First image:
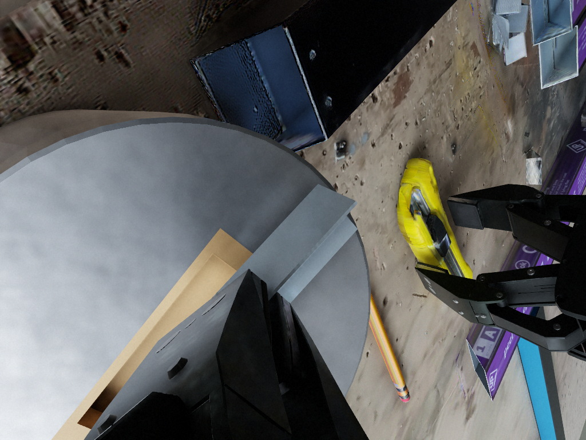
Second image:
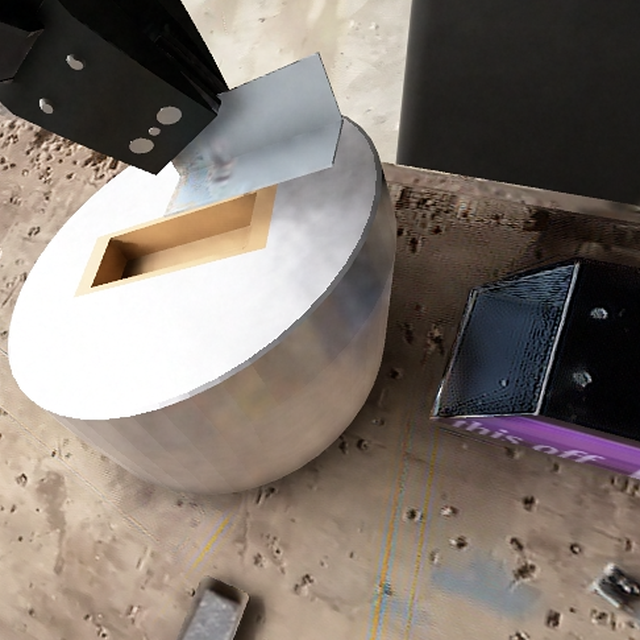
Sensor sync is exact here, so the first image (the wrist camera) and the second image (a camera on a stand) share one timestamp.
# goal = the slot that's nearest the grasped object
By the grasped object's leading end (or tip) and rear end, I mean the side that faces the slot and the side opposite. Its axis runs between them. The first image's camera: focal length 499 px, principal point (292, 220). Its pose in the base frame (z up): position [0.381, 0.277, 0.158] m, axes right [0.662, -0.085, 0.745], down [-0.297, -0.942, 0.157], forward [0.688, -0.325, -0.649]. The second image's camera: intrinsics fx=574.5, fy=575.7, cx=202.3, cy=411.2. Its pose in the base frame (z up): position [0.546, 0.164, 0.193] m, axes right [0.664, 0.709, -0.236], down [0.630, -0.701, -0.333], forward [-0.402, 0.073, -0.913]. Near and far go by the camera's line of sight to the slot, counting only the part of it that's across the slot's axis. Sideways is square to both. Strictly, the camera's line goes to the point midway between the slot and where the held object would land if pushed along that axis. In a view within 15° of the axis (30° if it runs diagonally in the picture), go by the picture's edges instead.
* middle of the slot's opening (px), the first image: (180, 355)
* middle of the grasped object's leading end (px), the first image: (273, 276)
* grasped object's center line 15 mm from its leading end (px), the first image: (300, 302)
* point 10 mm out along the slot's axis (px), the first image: (191, 375)
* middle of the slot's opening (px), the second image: (170, 241)
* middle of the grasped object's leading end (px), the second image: (248, 172)
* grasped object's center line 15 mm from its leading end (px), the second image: (221, 119)
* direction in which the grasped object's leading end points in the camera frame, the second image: [0.49, 0.54, 0.68]
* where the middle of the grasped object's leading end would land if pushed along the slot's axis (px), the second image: (267, 212)
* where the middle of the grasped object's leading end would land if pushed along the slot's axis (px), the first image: (252, 260)
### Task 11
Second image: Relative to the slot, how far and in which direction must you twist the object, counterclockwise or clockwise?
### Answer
Twist it 4.3° counterclockwise.
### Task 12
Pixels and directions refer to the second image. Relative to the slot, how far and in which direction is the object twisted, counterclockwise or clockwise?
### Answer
It's twisted 4.3° clockwise.
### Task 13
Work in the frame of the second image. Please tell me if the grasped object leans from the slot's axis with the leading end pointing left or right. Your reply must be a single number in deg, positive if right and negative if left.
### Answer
1.5
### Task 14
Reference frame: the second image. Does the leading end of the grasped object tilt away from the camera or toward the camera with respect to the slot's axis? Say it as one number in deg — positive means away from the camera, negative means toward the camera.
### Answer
-1.8
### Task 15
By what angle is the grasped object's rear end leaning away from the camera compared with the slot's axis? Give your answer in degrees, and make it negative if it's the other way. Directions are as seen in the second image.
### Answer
1.8
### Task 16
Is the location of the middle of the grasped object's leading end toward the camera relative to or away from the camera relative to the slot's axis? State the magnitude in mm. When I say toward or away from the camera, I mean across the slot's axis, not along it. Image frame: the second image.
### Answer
toward, 14.3 mm
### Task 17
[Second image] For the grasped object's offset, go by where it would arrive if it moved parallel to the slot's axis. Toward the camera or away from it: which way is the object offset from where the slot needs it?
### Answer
Toward
